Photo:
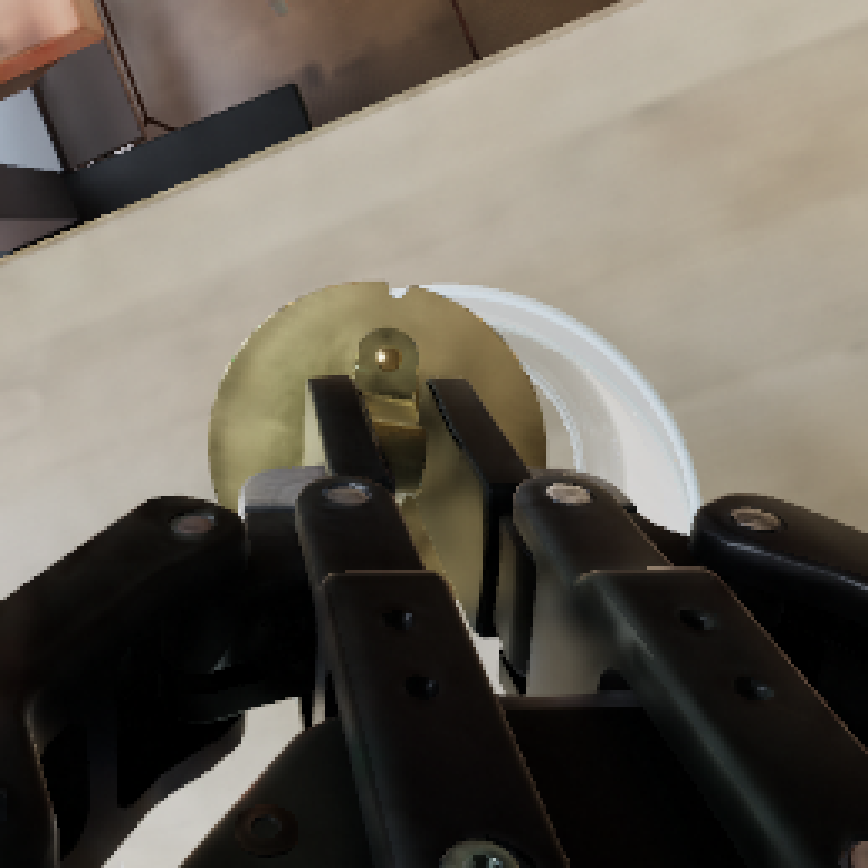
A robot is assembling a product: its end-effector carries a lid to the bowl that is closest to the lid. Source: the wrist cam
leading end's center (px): (374, 446)
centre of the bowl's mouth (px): (446, 547)
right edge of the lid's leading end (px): (545, 453)
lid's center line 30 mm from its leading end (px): (388, 462)
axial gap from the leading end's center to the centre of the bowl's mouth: 9.8 mm
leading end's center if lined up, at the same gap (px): (445, 563)
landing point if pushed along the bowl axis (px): (378, 435)

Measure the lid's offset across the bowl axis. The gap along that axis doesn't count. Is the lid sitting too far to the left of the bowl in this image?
Yes

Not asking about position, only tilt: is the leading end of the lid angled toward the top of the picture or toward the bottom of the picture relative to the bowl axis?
down

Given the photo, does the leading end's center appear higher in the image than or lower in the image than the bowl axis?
higher

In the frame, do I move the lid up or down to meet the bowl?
down

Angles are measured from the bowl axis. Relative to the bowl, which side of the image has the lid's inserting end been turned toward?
Left

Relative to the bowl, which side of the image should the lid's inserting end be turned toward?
Right
